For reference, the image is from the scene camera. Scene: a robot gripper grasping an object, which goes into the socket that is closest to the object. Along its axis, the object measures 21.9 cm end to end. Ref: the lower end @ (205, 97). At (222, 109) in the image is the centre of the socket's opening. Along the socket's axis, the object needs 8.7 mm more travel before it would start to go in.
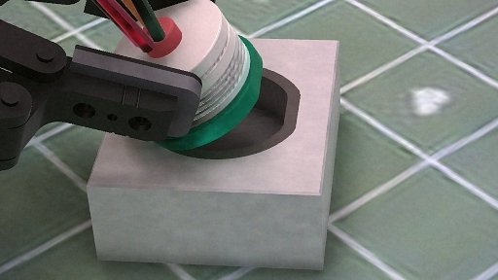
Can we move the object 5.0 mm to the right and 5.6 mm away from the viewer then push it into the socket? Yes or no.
No. Tilt the object's upper end 25° to the right and 7° away from the viewer, pivoting on its lower end. Then make that move, and push it straight in.
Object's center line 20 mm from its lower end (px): (173, 54)
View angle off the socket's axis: 54°
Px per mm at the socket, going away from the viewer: 1.9
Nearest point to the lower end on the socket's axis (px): (220, 86)
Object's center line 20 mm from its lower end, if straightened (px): (201, 43)
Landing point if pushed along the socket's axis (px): (207, 120)
